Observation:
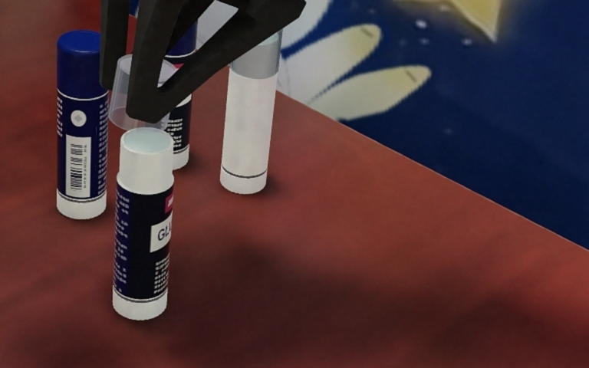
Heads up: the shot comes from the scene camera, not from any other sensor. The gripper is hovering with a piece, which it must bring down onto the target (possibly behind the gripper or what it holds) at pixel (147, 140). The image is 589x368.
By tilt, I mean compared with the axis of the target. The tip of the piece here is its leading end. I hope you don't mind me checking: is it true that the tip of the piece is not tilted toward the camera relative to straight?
No

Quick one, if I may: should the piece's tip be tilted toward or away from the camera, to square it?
Away

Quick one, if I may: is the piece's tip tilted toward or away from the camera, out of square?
Toward

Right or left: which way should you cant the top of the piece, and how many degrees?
Left, 8 degrees

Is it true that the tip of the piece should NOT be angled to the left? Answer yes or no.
yes

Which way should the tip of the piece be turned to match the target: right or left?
Right

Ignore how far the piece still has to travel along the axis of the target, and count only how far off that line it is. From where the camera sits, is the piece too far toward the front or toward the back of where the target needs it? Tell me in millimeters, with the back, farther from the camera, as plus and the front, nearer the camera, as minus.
-1.6 mm

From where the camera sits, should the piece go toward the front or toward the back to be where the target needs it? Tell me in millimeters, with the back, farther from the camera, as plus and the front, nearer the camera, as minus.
+1.6 mm

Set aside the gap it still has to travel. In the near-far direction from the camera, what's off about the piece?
It's too near the camera.

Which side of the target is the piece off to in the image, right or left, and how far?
Left, 4.3 mm
